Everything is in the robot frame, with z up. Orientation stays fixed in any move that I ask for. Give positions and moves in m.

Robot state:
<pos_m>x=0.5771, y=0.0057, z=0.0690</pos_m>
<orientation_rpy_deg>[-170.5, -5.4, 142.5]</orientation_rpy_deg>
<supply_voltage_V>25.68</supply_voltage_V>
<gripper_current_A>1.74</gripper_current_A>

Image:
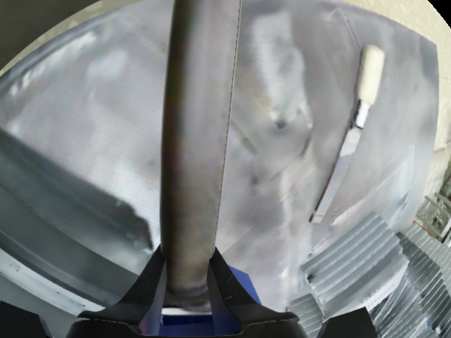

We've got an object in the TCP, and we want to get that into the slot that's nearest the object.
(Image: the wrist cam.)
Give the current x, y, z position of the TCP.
x=0.5771, y=0.0057, z=0.0690
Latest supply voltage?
25.68 V
